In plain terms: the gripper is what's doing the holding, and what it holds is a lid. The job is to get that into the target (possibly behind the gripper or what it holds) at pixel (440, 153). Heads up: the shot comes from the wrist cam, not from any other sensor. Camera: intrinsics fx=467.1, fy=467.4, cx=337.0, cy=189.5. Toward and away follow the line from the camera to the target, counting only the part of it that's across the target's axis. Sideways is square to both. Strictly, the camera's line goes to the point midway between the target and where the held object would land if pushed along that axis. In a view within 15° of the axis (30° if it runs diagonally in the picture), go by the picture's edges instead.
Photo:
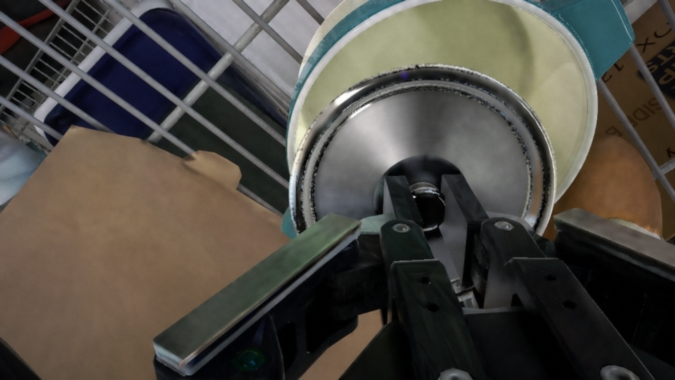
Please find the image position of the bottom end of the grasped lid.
(419, 195)
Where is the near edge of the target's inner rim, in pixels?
(391, 14)
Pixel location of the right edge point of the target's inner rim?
(592, 95)
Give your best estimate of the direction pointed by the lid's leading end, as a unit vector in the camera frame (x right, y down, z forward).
[0.02, -0.39, 0.92]
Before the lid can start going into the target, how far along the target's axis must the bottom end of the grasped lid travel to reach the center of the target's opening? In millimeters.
19.6 mm
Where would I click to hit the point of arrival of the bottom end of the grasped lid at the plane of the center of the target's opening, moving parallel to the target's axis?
(410, 167)
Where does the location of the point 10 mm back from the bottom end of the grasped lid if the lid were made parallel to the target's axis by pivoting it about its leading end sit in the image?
(425, 212)
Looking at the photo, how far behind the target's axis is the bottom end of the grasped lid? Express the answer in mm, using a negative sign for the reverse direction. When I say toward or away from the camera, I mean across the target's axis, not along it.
1.1
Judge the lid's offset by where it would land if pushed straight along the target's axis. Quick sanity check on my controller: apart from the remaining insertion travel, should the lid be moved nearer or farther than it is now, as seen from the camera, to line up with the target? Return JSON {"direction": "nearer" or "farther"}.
{"direction": "nearer"}
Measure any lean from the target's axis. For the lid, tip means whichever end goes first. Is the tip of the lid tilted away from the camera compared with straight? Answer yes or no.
yes
